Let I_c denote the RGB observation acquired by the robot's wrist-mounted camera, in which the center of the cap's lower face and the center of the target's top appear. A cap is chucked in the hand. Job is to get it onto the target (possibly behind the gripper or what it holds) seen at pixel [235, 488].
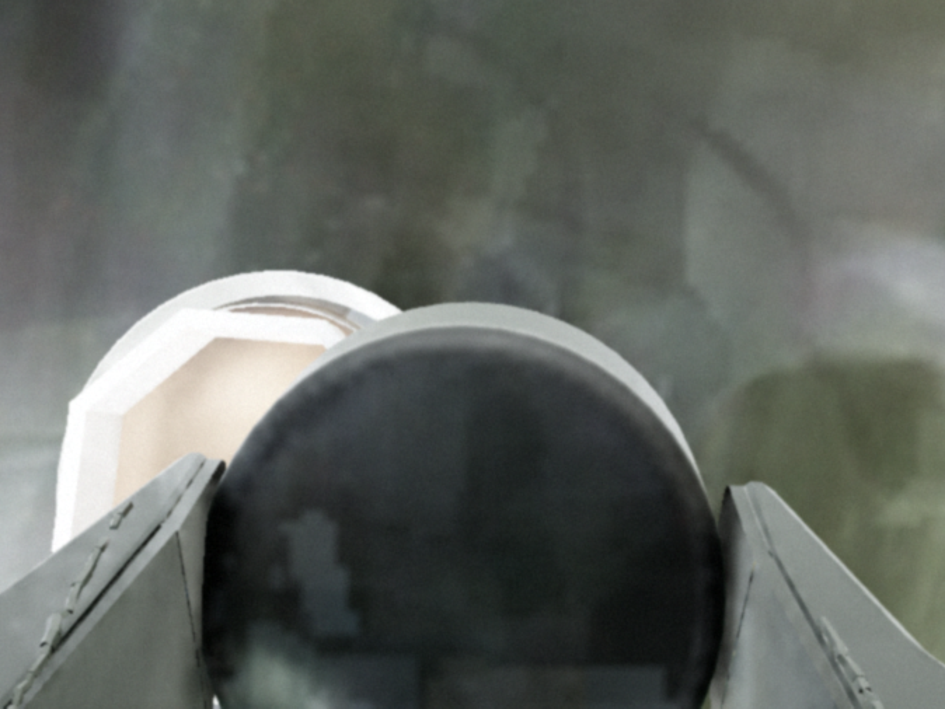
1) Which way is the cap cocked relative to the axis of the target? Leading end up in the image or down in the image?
up
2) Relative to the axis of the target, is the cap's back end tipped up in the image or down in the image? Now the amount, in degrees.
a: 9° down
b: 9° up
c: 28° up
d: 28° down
a
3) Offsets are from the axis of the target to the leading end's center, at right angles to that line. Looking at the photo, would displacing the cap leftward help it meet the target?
Yes
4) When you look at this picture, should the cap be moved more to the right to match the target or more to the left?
left
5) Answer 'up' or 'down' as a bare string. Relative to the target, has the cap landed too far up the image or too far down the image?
down
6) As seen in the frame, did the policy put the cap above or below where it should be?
Below
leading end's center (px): (469, 541)
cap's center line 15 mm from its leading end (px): (461, 584)
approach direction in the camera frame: [0.00, 0.20, 0.98]
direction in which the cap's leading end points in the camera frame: [0.01, 0.05, 1.00]
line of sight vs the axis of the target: 8°
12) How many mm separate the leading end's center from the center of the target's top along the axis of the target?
Can't tell exactly when looking along the axis: probably 7 to 25 mm. A side view would help.
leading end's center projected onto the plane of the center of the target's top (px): (472, 535)
